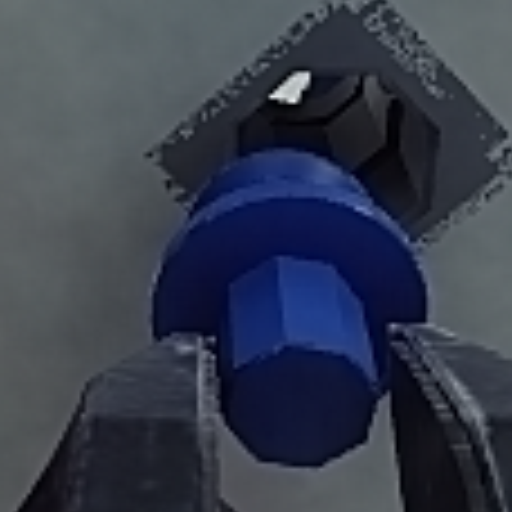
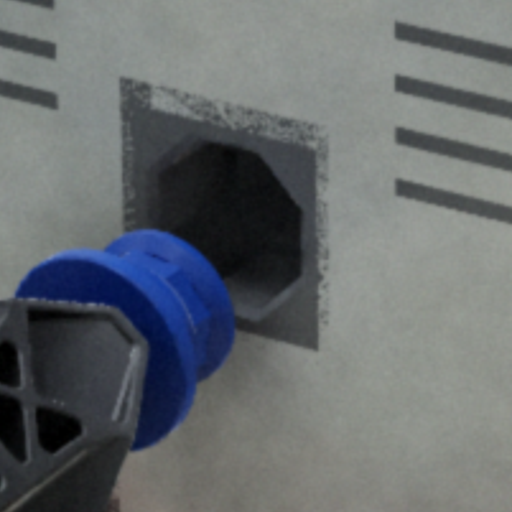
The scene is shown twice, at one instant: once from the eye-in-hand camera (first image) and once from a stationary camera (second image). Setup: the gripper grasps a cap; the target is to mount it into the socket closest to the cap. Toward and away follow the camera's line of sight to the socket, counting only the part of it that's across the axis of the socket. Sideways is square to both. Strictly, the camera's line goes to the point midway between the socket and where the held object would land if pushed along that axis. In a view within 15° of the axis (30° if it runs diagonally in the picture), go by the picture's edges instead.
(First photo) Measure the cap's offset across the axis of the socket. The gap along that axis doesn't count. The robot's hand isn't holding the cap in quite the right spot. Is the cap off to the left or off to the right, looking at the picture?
It's off to the left.
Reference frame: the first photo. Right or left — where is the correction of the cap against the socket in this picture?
Right
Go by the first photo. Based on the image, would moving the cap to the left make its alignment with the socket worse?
Yes
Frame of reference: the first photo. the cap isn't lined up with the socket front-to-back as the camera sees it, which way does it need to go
forward, toward the camera
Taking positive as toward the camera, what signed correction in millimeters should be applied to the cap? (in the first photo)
+1.7 mm
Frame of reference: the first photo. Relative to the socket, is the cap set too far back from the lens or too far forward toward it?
Too far back from the lens, 1.7 mm.
